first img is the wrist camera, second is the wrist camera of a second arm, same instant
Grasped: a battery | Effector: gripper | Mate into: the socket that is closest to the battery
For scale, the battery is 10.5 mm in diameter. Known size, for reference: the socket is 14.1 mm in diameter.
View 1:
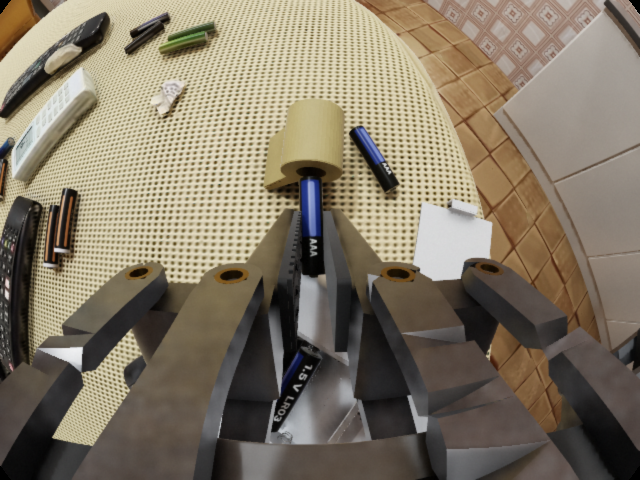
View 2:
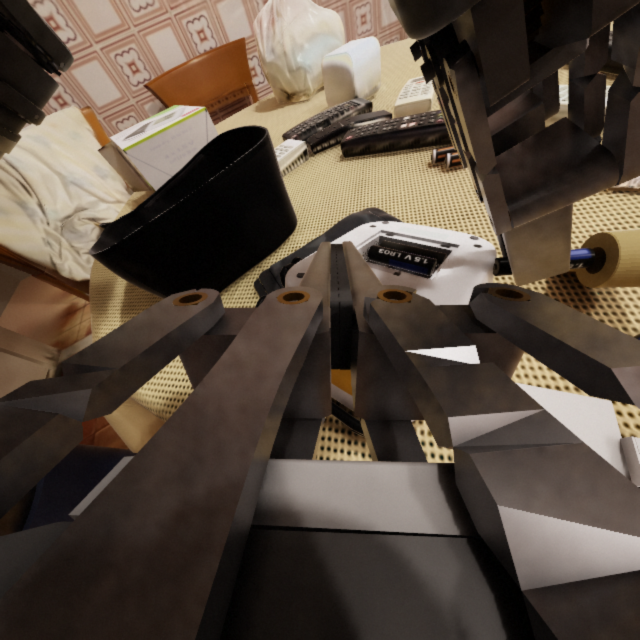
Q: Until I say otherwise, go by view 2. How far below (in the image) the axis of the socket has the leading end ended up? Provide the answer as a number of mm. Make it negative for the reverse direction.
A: -1.7
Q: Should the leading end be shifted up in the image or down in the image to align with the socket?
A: down
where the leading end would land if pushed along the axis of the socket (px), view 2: [597, 257]
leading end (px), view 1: [310, 179]
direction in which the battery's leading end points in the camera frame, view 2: [0.97, -0.06, -0.24]
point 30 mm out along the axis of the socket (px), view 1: [306, 235]
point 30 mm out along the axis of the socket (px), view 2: [526, 264]
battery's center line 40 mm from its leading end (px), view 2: [501, 266]
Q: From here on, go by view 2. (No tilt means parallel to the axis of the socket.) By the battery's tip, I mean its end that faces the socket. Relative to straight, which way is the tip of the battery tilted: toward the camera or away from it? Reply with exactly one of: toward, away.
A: away
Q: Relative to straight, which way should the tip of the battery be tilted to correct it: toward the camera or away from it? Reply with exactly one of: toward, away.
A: toward
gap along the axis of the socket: 4.1 mm
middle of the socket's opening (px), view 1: [311, 172]
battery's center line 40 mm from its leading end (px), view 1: [313, 267]
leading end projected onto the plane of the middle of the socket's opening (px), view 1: [311, 170]
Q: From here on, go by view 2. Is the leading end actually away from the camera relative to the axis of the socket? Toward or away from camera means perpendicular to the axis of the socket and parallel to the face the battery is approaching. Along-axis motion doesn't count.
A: no
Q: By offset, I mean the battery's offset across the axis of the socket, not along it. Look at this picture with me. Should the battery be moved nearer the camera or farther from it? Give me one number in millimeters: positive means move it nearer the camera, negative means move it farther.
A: -1.7 mm
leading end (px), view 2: [587, 257]
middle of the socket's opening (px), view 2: [594, 260]
